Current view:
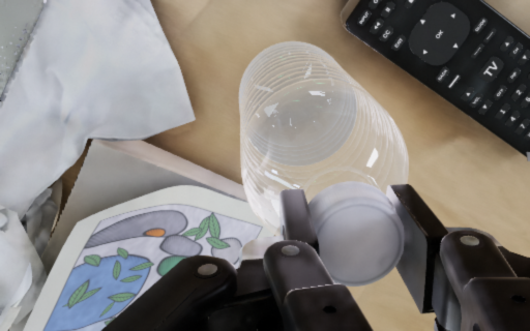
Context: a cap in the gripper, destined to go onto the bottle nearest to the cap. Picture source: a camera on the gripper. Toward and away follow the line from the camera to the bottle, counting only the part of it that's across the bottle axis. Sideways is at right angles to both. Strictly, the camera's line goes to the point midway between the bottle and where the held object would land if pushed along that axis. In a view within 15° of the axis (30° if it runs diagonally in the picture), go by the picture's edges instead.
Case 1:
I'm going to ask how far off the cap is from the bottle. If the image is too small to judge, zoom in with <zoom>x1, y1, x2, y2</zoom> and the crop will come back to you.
<zoom>220, 70, 400, 250</zoom>
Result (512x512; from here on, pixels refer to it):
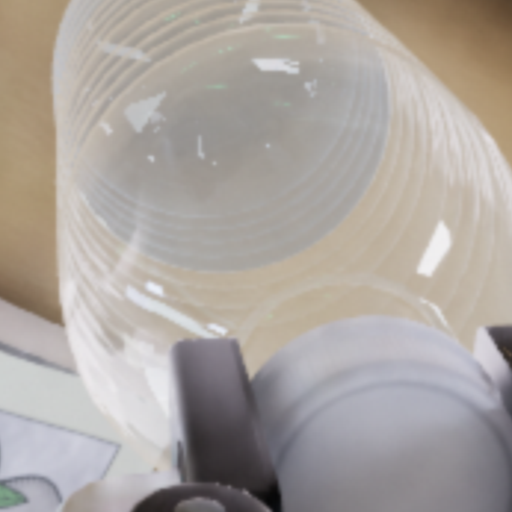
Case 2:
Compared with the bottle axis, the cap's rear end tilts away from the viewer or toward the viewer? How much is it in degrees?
Toward, 1°
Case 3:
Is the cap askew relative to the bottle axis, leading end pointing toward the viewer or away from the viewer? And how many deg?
Away, 1°
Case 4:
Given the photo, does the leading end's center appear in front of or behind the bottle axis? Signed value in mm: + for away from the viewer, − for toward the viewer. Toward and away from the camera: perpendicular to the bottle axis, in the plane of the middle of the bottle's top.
-0.1
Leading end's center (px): (366, 445)
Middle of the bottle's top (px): (343, 394)
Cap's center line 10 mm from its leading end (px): (385, 487)
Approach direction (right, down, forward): [-0.04, -0.33, 0.94]
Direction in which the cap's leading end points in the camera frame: [-0.05, -0.31, 0.95]
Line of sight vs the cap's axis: 27°
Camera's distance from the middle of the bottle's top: 18.0 cm
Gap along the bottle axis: 13.4 mm
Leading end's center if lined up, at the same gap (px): (366, 446)
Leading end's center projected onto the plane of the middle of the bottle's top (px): (343, 393)
